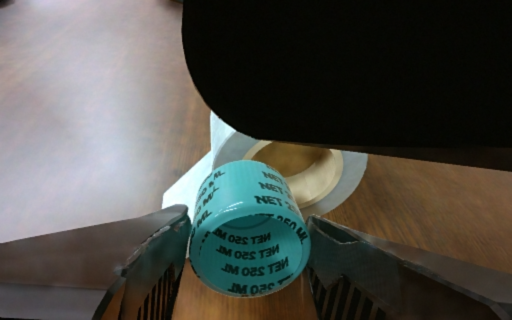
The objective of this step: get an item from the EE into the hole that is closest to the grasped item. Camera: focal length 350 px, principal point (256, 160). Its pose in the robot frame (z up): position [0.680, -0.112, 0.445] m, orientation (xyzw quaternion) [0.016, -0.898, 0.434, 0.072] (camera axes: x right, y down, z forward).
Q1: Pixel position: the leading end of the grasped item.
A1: (243, 198)
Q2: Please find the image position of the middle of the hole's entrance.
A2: (290, 174)
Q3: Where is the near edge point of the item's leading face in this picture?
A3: (233, 159)
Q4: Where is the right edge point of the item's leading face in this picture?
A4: (287, 189)
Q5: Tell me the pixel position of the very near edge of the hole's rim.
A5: (285, 137)
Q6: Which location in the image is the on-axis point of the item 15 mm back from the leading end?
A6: (247, 226)
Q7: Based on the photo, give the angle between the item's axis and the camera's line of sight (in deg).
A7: 34
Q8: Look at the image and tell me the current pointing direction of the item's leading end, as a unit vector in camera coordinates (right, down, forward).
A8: [-0.11, -0.46, 0.88]
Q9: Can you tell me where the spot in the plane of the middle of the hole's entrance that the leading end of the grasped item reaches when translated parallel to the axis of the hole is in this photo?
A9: (240, 173)
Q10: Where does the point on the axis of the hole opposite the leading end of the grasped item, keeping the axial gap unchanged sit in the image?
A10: (297, 198)
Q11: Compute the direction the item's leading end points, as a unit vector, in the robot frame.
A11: [0.04, -0.98, -0.20]
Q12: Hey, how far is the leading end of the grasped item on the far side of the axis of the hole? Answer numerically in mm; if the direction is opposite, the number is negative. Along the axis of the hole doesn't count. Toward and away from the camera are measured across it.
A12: -5
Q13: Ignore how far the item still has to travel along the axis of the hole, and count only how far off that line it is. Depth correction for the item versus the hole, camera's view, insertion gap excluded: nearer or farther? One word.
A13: farther
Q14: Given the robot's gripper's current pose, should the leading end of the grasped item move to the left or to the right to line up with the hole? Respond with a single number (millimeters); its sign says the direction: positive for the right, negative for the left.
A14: 18
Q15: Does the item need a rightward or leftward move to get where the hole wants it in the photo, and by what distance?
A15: Rightward, 18 mm
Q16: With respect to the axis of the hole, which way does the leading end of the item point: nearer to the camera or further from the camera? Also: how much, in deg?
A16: 12 deg further
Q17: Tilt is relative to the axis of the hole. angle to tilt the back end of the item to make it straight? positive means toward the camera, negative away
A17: -12°
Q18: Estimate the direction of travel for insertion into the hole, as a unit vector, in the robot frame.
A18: [0.08, -1.00, 0.00]
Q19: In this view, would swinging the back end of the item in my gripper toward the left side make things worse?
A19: No
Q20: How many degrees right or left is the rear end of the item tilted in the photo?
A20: 2° right.
